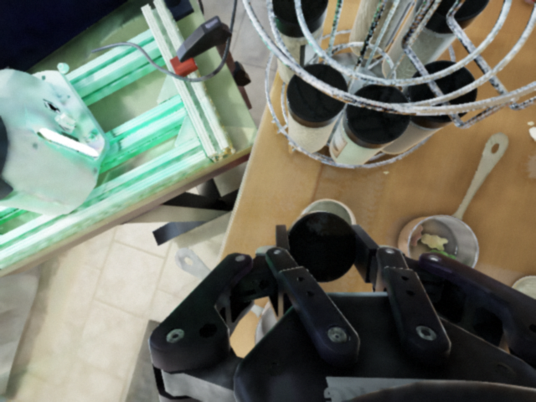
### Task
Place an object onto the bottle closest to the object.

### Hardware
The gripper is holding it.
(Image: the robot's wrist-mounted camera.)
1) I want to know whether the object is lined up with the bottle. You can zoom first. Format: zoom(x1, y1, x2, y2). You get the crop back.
zoom(250, 160, 380, 290)
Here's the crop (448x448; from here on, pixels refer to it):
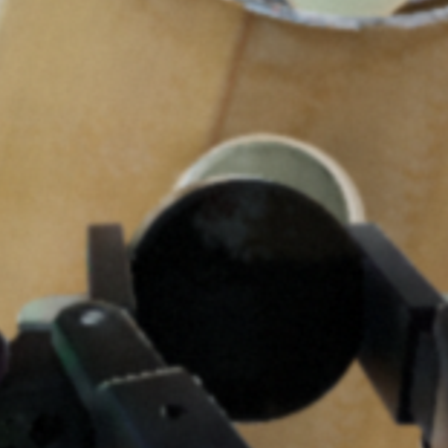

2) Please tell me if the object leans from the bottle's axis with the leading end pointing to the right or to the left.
left

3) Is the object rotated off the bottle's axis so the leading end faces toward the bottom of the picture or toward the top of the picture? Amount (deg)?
up, 4°

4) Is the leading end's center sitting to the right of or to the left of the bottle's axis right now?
left

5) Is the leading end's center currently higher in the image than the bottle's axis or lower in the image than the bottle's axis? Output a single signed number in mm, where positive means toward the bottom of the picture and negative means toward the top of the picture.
11.4

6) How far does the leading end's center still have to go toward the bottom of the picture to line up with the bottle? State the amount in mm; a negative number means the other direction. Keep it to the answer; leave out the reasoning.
-11.4
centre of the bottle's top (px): [264, 224]
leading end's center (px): [233, 289]
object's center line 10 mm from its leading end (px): [244, 299]
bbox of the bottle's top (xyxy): [185, 146, 345, 304]
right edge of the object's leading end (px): [348, 289]
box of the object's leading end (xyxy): [118, 175, 348, 404]
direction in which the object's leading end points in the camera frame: [0.00, -0.01, 1.00]
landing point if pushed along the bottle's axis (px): [218, 272]
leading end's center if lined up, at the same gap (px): [289, 231]
